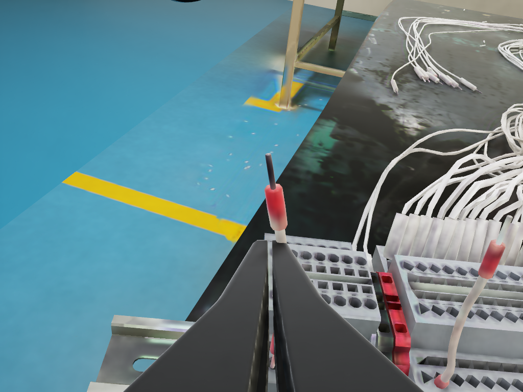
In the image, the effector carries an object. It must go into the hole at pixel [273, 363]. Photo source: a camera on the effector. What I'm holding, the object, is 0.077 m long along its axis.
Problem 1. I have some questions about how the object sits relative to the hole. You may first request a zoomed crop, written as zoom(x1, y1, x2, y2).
zoom(220, 292, 320, 392)
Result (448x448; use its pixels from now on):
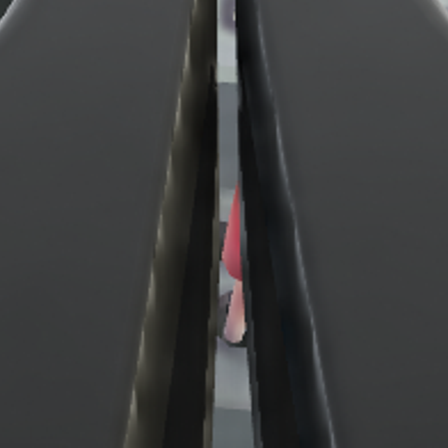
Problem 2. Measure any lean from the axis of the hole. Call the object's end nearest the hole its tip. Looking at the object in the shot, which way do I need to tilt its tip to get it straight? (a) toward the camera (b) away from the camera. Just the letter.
a
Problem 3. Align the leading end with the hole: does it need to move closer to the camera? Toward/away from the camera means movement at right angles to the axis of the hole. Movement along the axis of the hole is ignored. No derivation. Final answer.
No
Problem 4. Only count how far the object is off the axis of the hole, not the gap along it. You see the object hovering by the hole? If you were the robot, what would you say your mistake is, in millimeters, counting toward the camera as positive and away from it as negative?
+2 mm
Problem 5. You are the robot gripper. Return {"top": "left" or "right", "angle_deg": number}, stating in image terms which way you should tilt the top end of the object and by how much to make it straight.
{"top": "right", "angle_deg": 8}
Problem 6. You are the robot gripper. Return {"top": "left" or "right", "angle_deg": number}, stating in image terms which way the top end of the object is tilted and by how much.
{"top": "left", "angle_deg": 8}
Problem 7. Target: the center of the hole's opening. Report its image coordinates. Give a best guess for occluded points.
(238,319)
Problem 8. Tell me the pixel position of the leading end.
(235,334)
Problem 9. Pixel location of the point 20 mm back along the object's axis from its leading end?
(227,152)
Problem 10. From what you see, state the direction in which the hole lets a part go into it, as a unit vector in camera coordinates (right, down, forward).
[-0.11, 0.83, 0.55]
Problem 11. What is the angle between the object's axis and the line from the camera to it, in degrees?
32
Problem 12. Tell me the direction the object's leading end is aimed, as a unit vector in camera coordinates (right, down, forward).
[0.04, 0.79, 0.61]
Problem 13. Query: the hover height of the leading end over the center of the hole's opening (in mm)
1
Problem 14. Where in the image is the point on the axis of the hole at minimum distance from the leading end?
(240,306)
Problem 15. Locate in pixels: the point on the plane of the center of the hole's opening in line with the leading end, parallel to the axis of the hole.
(232,348)
